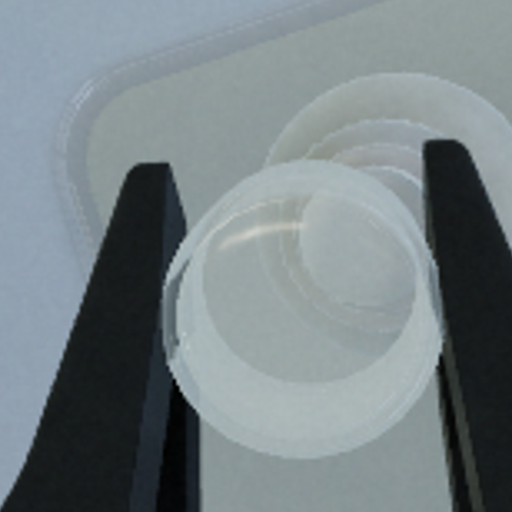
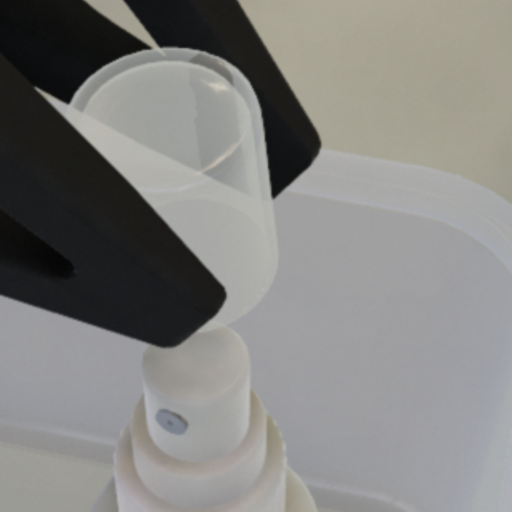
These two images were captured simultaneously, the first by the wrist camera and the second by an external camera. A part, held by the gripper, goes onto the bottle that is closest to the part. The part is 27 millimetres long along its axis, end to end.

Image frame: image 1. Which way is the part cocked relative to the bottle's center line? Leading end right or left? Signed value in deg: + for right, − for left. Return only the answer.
-5
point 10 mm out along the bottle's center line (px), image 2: x=193, y=308
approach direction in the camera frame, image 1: [0.17, 0.18, 0.97]
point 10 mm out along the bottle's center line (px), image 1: x=359, y=242
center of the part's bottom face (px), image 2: x=190, y=262
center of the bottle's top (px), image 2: x=195, y=357
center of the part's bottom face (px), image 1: x=310, y=278
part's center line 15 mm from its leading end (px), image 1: x=305, y=301

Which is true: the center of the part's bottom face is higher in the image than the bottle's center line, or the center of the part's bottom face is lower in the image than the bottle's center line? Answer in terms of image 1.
lower

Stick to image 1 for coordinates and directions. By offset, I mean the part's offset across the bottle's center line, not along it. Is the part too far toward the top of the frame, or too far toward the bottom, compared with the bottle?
Too far toward the bottom
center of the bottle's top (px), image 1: x=368, y=236
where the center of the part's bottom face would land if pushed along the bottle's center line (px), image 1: x=324, y=269
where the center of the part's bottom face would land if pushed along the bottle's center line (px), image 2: x=193, y=324

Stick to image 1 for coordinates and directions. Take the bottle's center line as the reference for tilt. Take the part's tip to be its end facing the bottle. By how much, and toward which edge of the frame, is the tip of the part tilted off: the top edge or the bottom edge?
3° toward the top edge

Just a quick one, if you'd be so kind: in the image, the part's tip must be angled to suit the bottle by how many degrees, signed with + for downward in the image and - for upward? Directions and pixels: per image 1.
+3°
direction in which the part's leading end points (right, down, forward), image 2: [0.05, 0.60, 0.80]
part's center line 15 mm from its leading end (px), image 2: x=174, y=183
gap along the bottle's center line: 12.4 mm
